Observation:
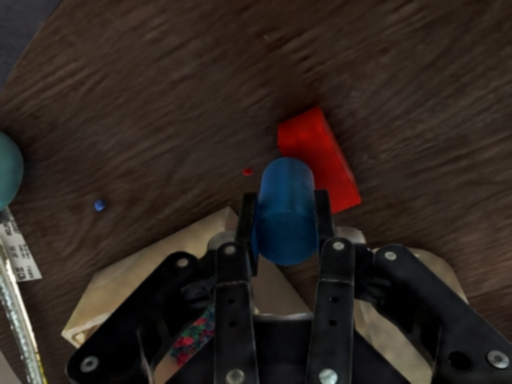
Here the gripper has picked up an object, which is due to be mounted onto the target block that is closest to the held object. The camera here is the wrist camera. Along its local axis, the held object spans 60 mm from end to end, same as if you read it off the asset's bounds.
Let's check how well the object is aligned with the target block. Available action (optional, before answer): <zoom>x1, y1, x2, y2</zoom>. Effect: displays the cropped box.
<zoom>130, 70, 360, 300</zoom>
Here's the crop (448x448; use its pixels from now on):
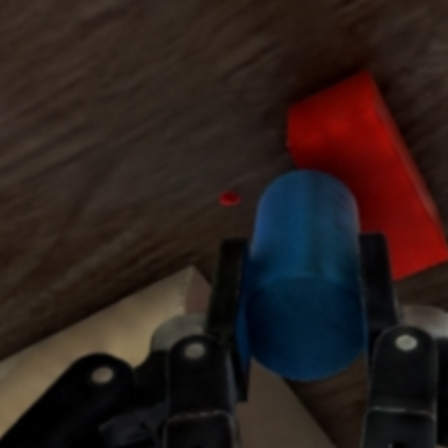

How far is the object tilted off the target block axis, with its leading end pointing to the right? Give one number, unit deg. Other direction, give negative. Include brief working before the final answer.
Leading end at (307, 214)
50 mm back along its center line: (304, 307)
If it were straight, that would be at (306, 320)
The difference has a component of 1.2 px to the left
At about 4.15 px/mm, that's 1.2 / 4.15 = 0.3 mm
Its rear end leans asin(0.3 / 50) = 0° that way
Final answer: 0

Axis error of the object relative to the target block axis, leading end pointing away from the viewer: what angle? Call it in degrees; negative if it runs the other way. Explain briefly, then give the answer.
If it were straight, the object would be seen about 31° from end-on
It's seen about 27° from end-on
Its rear end leans 31 - 27 = 4° toward the viewer, so its leading end points away from the viewer
Final answer: 4

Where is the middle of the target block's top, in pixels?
(371, 205)

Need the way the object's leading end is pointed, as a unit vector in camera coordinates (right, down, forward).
[0.08, -0.47, 0.88]

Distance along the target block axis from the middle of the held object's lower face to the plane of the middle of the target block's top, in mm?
6.5 mm

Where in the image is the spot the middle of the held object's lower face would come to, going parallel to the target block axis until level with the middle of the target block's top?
(307, 203)
